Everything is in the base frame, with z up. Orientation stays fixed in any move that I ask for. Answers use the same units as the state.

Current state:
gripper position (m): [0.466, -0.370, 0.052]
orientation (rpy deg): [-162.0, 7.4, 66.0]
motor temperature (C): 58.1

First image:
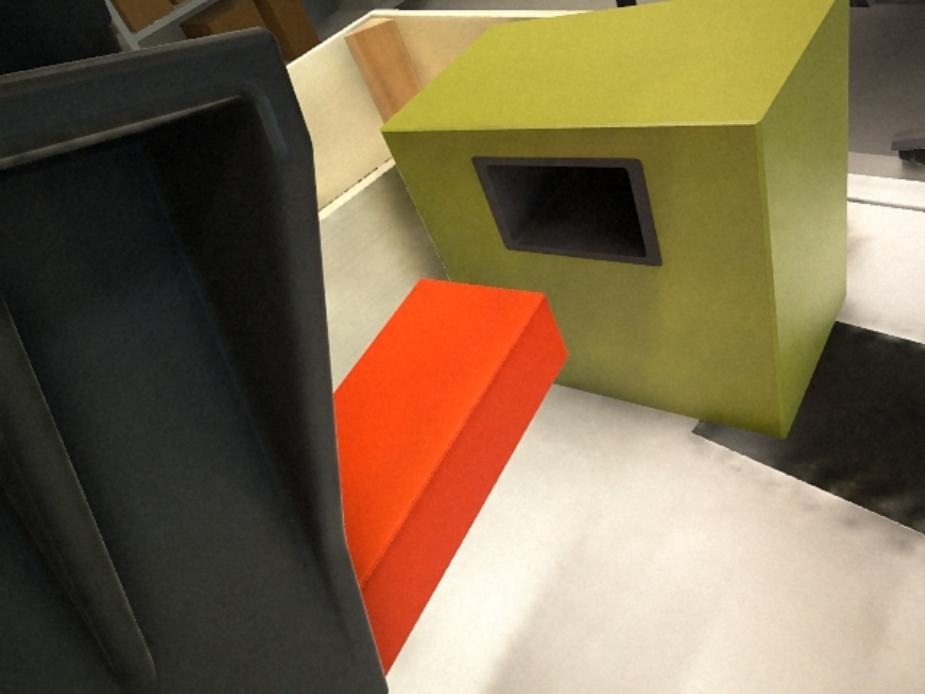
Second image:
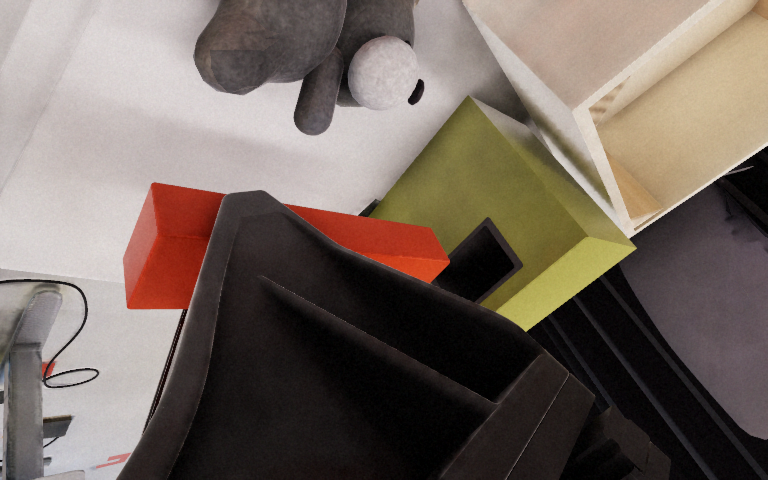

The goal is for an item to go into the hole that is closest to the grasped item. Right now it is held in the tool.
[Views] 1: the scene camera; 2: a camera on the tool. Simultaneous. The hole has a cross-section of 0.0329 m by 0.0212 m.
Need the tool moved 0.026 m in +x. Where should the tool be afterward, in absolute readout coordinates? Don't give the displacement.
[0.492, -0.370, 0.052]
